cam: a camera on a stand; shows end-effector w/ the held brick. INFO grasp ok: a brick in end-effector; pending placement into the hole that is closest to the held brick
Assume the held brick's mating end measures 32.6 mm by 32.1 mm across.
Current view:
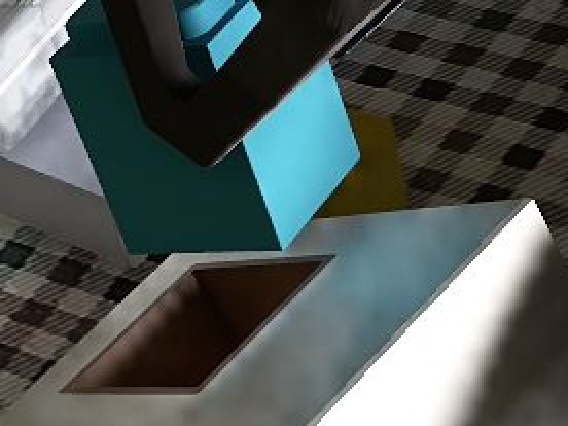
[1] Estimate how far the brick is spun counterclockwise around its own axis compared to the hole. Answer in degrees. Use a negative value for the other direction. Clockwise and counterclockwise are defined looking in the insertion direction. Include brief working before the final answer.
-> Across its leading end, its midline runs from (170, 209) to (325, 202)
Matched to the hole, that would run from (181, 199) to (314, 213)
So it's rolled about 13° counterclockwise
Answer: +13
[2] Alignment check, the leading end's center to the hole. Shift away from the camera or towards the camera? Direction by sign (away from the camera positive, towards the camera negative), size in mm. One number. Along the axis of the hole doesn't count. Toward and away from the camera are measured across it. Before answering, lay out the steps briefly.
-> Leading end at (245, 206), hole at (195, 325)
Gap along the axis ≈ 10.1 mm
Pushed straight in, it lands at (272, 253)
Its miss has a component of 23.8 px away from the camera
Scale that way ≈ 2.04 px/mm
Offset = 23.8 / 2.04 = 11.7 mm
Answer: -11.7
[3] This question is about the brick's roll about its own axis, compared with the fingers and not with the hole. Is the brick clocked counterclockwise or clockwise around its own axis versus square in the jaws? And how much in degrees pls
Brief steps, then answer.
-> Across its leading end, its midline runs from (170, 209) to (325, 202)
Square in the fingers, that would run from (181, 198) to (313, 213)
So it's rolled about 14° counterclockwise
Answer: 14° counterclockwise
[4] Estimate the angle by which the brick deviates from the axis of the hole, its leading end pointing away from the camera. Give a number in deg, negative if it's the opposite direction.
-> +6
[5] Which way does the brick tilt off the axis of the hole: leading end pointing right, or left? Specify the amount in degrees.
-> 9° left
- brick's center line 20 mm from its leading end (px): (210, 105)
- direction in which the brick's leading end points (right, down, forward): [0.34, 0.82, 0.46]
